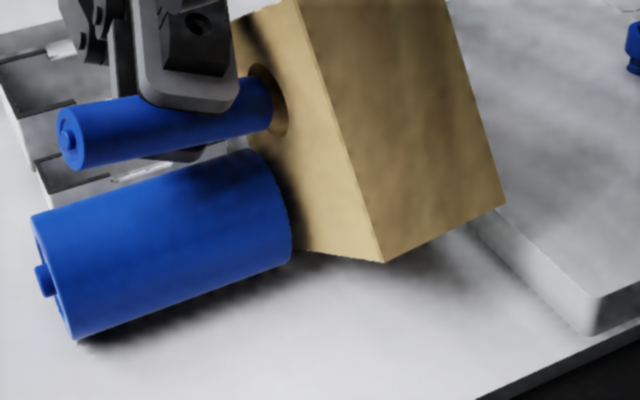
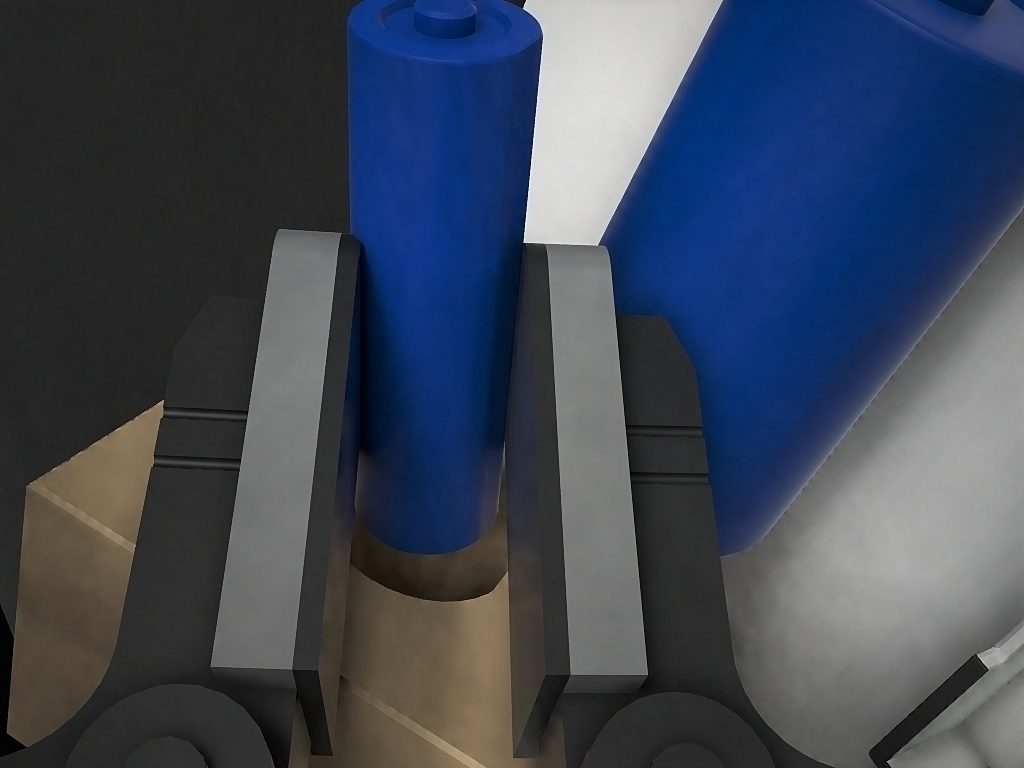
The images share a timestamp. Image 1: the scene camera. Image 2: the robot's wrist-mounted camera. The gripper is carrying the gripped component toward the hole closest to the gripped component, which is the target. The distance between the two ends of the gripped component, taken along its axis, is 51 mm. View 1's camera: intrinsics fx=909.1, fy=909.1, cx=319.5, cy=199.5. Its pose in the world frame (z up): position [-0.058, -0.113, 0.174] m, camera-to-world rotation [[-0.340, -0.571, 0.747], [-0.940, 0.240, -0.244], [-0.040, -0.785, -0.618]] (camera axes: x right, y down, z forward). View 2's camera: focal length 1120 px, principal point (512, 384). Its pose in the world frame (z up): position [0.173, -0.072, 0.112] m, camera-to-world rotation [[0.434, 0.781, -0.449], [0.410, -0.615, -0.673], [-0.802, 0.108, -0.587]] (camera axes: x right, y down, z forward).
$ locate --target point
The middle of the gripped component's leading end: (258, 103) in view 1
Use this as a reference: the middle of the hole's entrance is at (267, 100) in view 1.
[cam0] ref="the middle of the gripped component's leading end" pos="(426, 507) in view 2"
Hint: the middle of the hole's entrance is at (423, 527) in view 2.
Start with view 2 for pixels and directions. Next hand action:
Swing the gripped component's tail end 12° right and 6° to the far side, pivoting on its leading end. Then guide it straight in.
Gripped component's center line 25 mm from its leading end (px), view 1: (169, 120)
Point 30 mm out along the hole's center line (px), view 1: (158, 141)
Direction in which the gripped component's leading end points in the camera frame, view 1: [0.78, -0.22, 0.59]
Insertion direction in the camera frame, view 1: [0.83, -0.37, 0.41]
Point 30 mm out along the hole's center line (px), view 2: (510, 282)
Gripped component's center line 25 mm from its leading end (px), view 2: (434, 301)
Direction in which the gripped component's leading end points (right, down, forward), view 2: [-0.07, 0.78, 0.62]
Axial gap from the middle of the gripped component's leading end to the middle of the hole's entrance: 2.8 mm
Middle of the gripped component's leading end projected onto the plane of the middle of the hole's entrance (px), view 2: (419, 527)
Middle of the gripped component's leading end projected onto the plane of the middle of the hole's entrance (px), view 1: (267, 99)
